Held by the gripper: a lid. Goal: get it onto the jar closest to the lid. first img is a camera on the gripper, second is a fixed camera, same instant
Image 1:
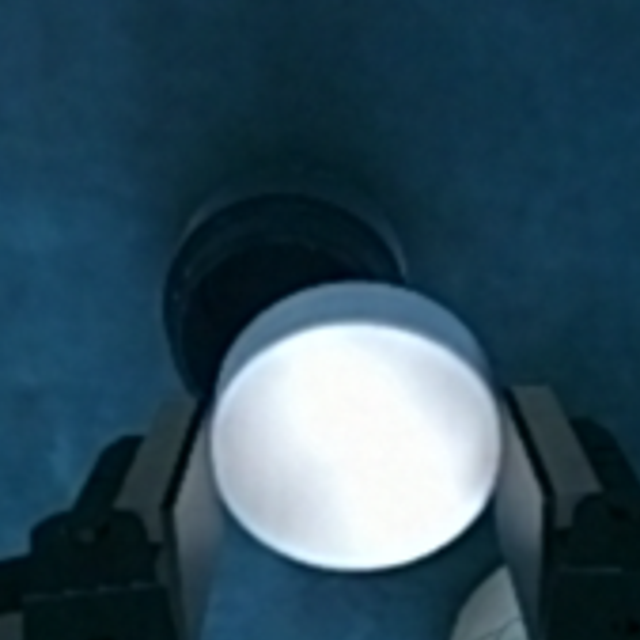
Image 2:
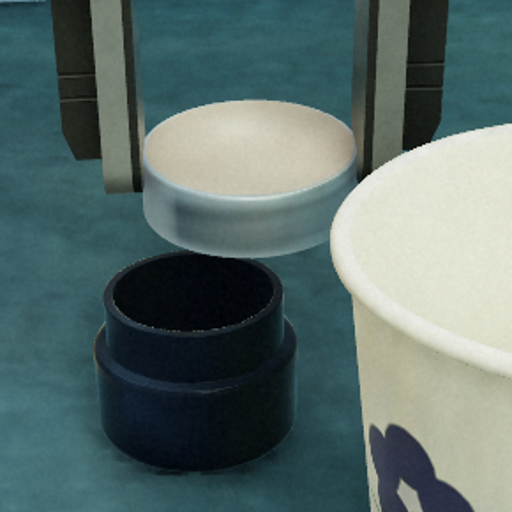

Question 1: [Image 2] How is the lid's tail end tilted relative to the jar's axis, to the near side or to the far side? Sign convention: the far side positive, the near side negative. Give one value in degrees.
-3.9
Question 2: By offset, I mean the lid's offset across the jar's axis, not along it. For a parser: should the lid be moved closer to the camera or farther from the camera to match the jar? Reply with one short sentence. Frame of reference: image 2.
It should be moved farther from the camera.
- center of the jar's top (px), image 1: (281, 340)
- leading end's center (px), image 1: (355, 409)
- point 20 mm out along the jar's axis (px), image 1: (274, 394)
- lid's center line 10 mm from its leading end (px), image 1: (356, 446)
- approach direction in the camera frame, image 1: [0.02, -0.29, 0.96]
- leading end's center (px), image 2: (249, 204)
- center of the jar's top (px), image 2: (193, 290)
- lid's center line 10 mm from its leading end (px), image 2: (249, 155)
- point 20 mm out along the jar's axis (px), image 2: (189, 197)
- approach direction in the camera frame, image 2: [0.05, 0.82, 0.57]
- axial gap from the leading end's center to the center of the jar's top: 20 mm
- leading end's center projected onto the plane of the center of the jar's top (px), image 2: (250, 295)
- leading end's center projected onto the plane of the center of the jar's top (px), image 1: (354, 355)
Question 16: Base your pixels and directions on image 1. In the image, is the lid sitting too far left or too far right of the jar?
Right
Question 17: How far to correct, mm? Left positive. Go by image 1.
12 mm
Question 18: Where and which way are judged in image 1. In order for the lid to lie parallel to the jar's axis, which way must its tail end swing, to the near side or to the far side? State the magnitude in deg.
near side, 3.8°
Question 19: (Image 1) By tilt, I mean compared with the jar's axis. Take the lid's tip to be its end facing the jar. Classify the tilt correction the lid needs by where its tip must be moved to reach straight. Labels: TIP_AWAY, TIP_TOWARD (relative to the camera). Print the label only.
TIP_AWAY
